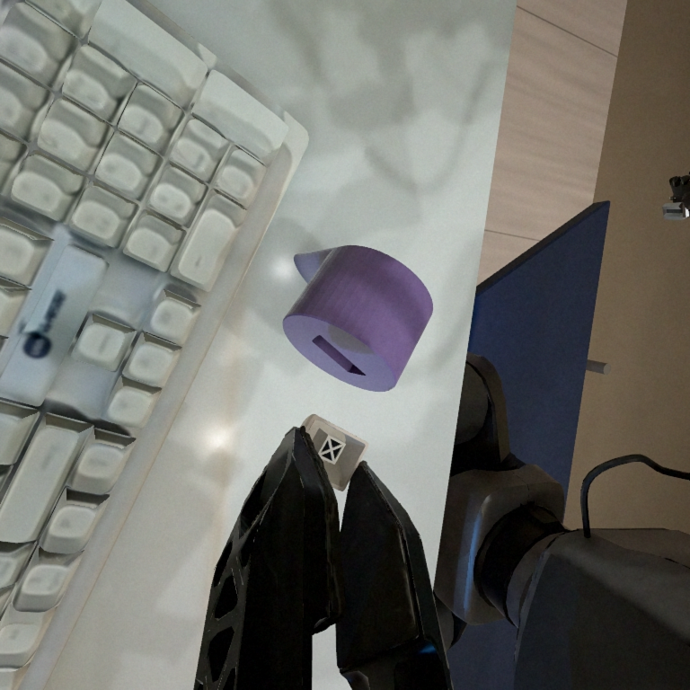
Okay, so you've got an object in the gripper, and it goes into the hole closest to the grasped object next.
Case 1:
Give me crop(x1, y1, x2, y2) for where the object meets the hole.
crop(280, 280, 470, 470)
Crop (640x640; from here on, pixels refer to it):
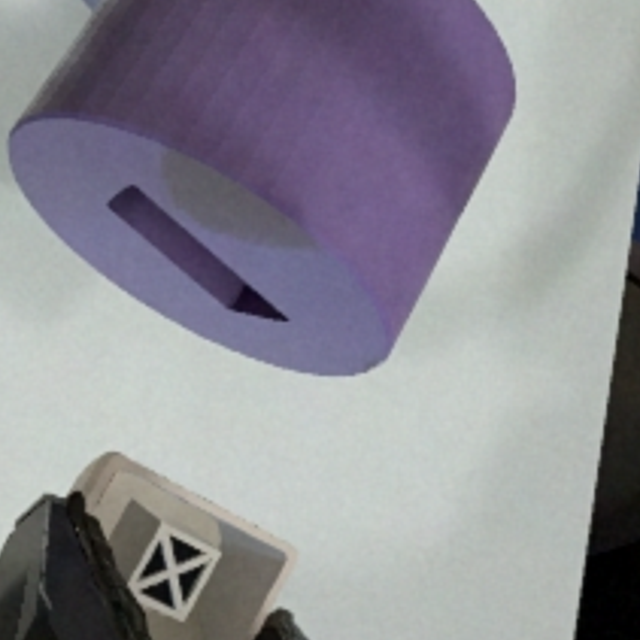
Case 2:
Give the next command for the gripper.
Swing the object's back end 14° to the near side, pivoting on its leading end. Move the object 12.0 mm left and 6.8 mm to the far side. Then slide it straight in.
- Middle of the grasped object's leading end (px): (192, 490)
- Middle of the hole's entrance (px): (191, 257)
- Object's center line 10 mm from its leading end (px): (141, 583)
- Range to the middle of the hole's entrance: 14.7 cm
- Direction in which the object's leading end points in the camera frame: [0.48, -0.86, 0.14]
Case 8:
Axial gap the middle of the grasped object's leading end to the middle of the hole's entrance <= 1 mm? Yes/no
No
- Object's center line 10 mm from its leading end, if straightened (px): (141, 582)
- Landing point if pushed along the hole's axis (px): (301, 294)
